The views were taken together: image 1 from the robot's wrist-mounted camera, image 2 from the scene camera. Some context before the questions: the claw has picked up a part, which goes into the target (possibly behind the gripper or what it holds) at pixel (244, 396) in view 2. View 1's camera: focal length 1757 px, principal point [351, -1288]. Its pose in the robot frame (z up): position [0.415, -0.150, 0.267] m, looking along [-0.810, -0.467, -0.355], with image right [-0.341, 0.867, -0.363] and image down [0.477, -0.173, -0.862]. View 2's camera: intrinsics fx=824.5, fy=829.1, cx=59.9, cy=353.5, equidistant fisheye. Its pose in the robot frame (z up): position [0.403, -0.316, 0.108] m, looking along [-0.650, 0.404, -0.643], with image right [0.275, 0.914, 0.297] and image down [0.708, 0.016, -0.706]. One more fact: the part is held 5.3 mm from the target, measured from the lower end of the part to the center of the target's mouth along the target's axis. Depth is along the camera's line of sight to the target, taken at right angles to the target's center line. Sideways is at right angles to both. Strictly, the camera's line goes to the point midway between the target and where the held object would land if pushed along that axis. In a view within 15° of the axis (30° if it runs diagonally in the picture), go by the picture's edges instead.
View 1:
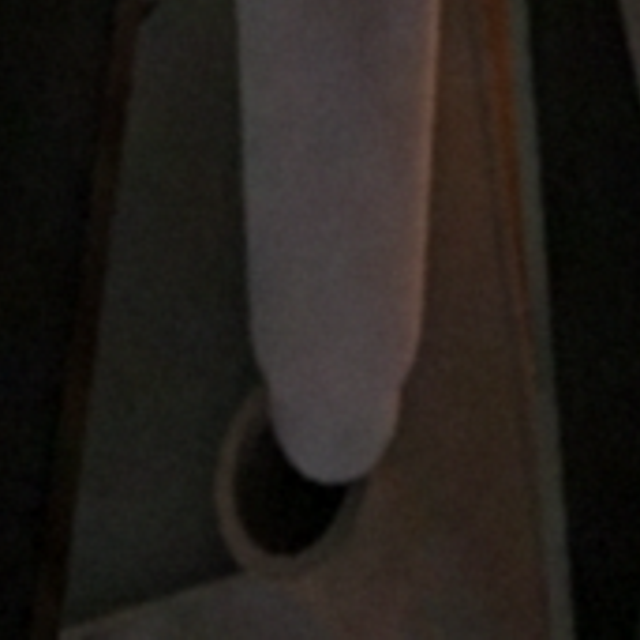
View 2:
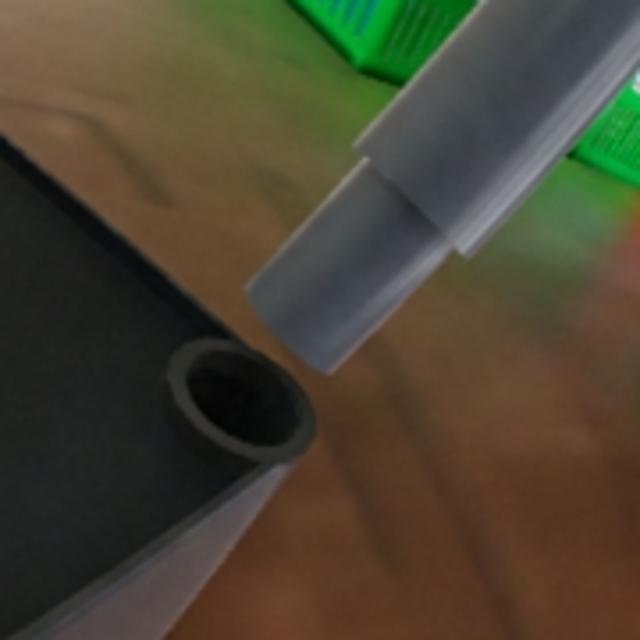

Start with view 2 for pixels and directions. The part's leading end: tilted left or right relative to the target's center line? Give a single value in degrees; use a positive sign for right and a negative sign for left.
-12

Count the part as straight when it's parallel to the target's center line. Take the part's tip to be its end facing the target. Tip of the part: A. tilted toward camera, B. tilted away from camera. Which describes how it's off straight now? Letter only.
A

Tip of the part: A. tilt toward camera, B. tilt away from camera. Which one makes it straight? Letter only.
B

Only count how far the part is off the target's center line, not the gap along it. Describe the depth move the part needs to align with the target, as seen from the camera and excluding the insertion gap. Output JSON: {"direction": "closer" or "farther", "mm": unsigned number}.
{"direction": "closer", "mm": 6.8}

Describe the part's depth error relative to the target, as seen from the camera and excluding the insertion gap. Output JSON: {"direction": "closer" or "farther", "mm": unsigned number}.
{"direction": "farther", "mm": 6.8}
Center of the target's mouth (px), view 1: [293, 466]
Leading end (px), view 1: [334, 396]
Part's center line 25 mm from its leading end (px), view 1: [335, 276]
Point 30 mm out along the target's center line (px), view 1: [172, 301]
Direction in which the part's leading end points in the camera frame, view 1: [-0.01, 0.89, 0.47]
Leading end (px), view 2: [288, 328]
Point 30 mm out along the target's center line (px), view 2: [396, 142]
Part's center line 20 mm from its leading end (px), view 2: [424, 187]
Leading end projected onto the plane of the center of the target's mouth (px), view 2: [266, 364]
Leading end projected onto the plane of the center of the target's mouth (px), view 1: [353, 424]

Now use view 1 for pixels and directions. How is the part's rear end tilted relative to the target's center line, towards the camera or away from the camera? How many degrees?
19° towards

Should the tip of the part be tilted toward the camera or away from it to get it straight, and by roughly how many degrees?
Toward the camera, 19°
